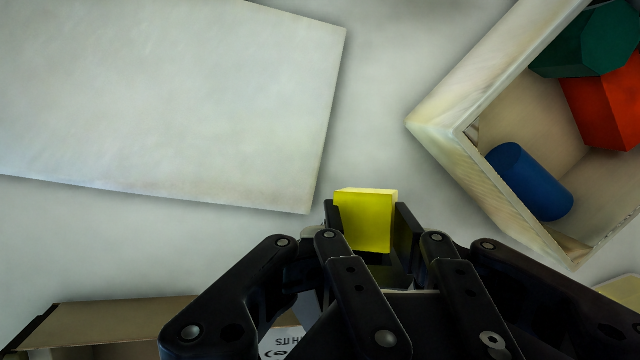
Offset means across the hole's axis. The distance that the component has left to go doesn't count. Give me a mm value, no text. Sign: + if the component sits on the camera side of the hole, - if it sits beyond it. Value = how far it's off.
6.1

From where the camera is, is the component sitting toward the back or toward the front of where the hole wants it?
front

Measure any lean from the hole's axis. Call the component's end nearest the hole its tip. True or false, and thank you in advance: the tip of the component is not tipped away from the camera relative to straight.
True

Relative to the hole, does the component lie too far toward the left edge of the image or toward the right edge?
It lies too far toward the right edge.

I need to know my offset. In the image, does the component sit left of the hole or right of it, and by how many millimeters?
Right of it, 3.2 mm

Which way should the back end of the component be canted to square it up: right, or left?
It should be canted right.
